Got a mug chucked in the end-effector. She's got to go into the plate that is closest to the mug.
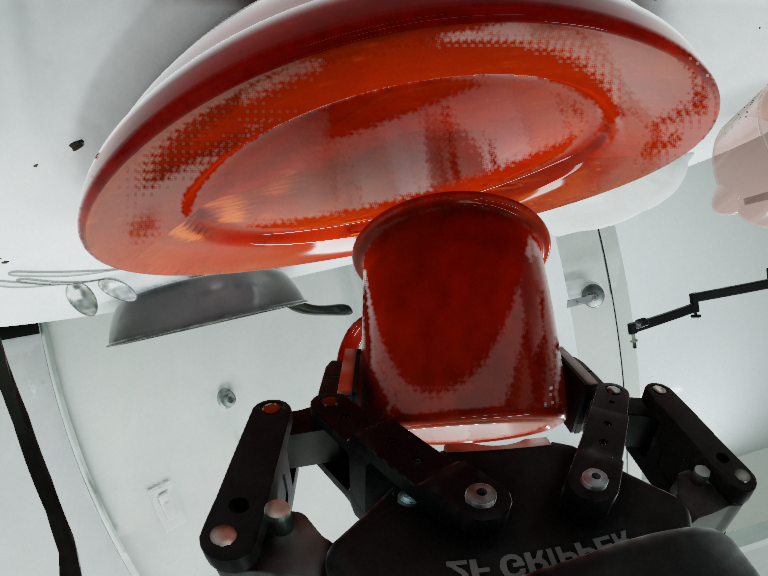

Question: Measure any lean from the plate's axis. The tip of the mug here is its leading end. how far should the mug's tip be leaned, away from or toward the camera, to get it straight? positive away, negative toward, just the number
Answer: -31°

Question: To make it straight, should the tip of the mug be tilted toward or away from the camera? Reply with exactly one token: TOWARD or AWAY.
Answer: TOWARD

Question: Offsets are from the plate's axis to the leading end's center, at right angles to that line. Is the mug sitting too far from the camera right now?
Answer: Yes

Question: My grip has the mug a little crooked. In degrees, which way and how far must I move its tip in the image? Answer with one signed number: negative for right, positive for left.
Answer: 8°

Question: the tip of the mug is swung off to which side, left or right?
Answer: right

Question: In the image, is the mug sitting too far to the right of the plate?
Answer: Yes
